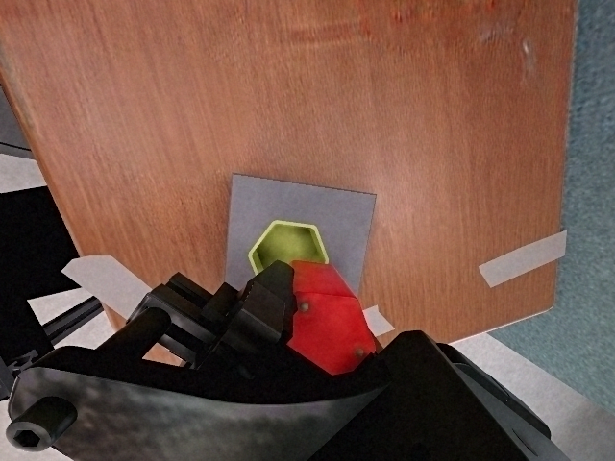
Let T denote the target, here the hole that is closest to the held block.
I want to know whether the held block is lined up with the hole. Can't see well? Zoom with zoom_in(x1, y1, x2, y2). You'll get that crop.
zoom_in(190, 170, 420, 400)
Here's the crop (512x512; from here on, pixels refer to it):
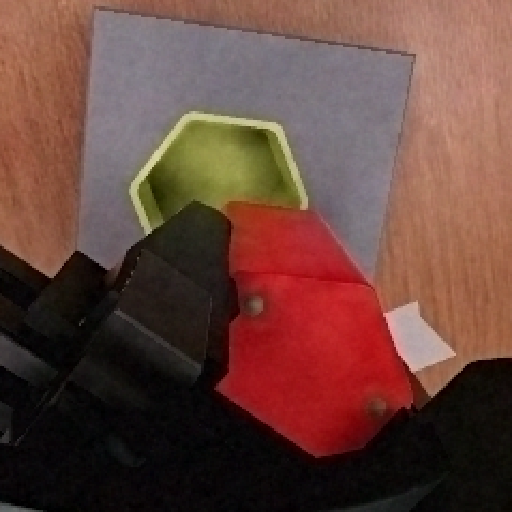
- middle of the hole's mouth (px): [220, 197]
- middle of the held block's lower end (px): [258, 282]
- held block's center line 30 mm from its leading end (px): [273, 358]
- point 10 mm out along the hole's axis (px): [223, 210]
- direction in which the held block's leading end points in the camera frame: [-0.09, -0.13, 0.99]
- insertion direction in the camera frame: [-0.18, -0.18, 0.97]
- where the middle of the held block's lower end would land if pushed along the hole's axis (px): [248, 252]
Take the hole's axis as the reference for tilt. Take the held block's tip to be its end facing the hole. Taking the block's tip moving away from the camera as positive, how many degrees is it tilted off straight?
4°
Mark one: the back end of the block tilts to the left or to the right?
left
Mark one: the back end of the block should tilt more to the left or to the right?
right
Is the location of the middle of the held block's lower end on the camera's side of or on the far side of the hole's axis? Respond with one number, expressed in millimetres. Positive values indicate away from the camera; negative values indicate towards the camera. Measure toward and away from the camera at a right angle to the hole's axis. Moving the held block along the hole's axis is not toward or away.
+17.9
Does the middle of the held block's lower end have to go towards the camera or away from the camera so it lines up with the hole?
towards
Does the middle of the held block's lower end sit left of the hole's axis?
no
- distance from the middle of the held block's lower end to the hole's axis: 18.1 mm
